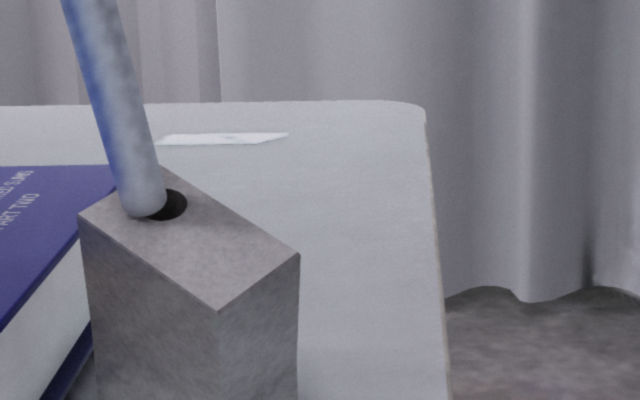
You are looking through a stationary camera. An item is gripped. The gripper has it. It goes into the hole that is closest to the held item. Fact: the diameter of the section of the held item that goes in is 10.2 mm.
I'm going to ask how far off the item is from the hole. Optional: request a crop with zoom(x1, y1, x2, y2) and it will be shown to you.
zoom(60, 90, 250, 280)
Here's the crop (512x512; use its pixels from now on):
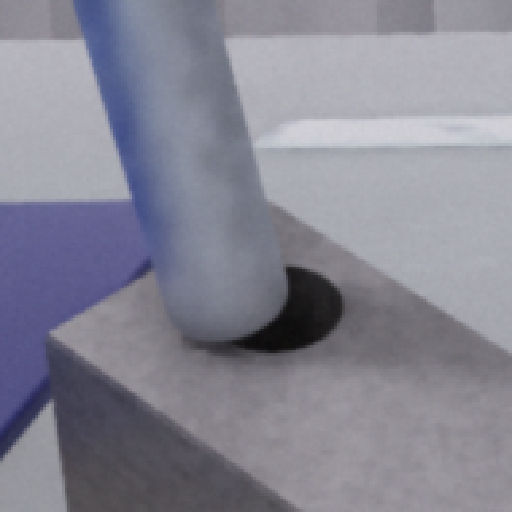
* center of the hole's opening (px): (276, 308)
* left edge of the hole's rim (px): (208, 313)
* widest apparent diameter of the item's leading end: 125 px
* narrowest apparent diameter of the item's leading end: 78 px
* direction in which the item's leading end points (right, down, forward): [0.11, 0.74, 0.66]
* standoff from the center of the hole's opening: 1.2 mm
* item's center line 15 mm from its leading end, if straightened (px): (217, 160)
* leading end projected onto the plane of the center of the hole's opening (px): (230, 315)
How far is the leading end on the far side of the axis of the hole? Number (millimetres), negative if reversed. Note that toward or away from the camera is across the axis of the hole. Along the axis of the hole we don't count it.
-0.5
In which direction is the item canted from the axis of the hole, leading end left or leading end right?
right
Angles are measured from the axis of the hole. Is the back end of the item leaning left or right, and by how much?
Left, 8°
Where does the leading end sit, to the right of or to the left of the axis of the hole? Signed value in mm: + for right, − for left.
-3.8
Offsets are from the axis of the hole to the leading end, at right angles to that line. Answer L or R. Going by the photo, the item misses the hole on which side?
L
